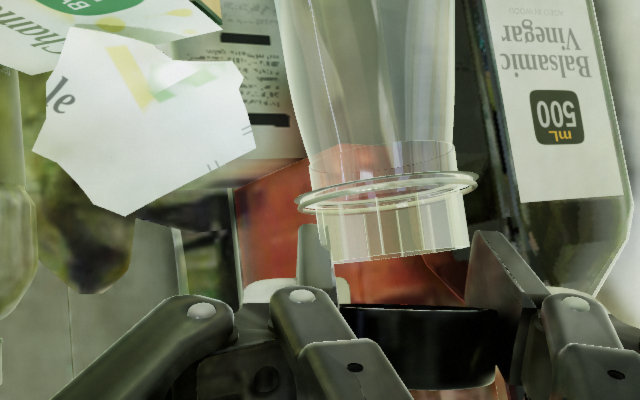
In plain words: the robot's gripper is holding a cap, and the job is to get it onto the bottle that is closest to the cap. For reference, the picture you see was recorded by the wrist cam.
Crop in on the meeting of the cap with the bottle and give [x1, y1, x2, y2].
[300, 140, 560, 400]
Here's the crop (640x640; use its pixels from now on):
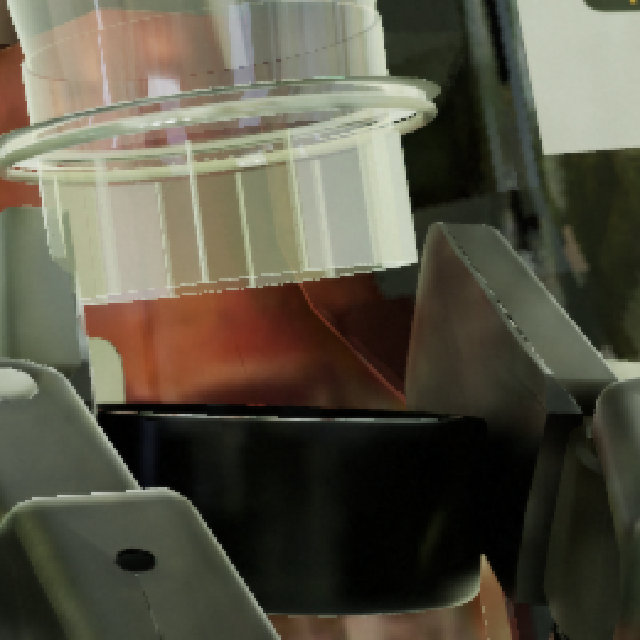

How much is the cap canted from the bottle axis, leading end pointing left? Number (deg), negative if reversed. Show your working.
Leading end at [263, 409]
10 mm back along its center line: [262, 517]
If it were straight, that would be at [277, 517]
The difference has a component of 15.5 px left
At about 10.76 px/mm, that's 15.5 / 10.76 = 1.4 mm
Its rear end leans asin(1.4 / 10) = 8° that way, so its leading end points right
=> -8

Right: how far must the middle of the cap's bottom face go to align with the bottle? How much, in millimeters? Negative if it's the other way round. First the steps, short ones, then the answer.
Leading end at [263, 409], bottle at [230, 285]
Gap along the axis ≈ 12.0 mm
Pushed straight on, it lands at [247, 283]
Its miss has a component of 16.9 px right
Scale that way ≈ 10.56 px/mm
Offset = 16.9 / 10.56 = 1.6 mm
=> -1.6

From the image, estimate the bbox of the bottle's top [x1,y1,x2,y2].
[53, 262, 413, 306]

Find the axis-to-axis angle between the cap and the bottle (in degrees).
8
